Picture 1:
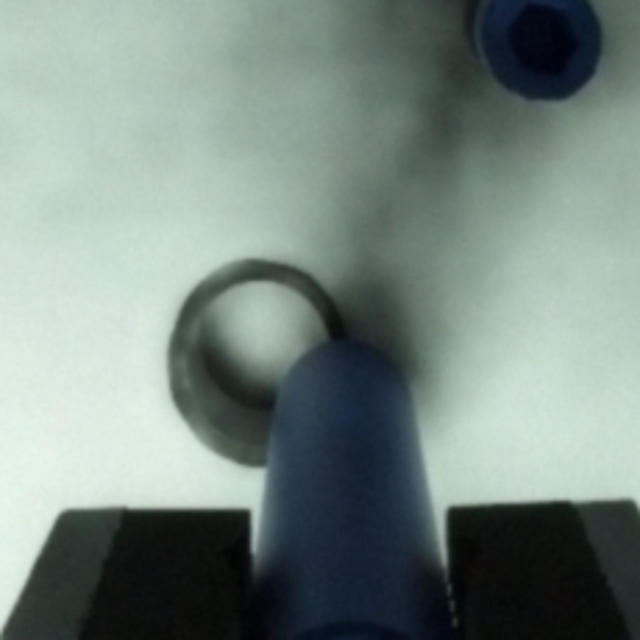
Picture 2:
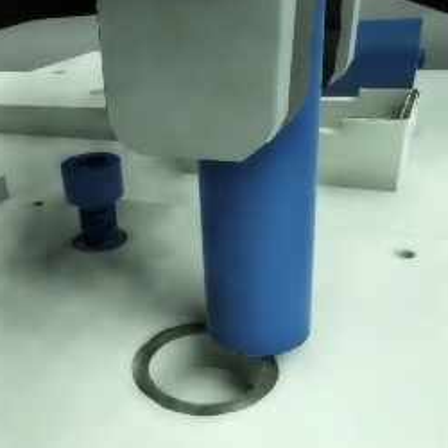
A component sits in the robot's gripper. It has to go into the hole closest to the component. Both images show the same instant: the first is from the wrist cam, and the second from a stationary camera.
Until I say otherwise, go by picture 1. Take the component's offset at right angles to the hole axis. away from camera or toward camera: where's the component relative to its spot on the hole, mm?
away from camera, 3 mm
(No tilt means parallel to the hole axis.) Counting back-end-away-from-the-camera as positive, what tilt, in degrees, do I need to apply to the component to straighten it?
2 degrees
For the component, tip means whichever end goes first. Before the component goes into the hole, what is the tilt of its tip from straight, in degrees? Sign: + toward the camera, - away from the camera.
-2°
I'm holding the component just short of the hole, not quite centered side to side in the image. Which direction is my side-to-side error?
Rightward.
